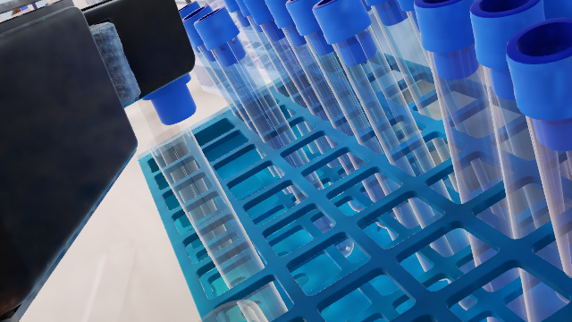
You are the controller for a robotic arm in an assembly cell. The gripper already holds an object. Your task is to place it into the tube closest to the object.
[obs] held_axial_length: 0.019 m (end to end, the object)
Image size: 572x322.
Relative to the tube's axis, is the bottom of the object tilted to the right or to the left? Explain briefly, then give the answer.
Bottom at [180, 117]
10 mm back along its center line: [163, 82]
If it were straight, that would be at [161, 83]
The difference has a component of 2.5 px to the right
At about 3.98 px/mm, that's 2.5 / 3.98 = 0.6 mm
Its tail end leans asin(0.6 / 10) = 3° that way, so its bottom points to the left
So: left
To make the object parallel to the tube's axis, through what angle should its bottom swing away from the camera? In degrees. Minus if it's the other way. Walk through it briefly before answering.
If it were straight, the object would be seen about 74° from end-on
It's seen about 76° from end-on
Its tail end leans 76 - 74 = 2° further from the camera, so its bottom points nearer to the camera
So: +2
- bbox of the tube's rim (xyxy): [150, 125, 185, 146]
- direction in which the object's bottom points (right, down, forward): [0.36, 0.86, 0.35]
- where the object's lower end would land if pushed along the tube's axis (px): [184, 124]
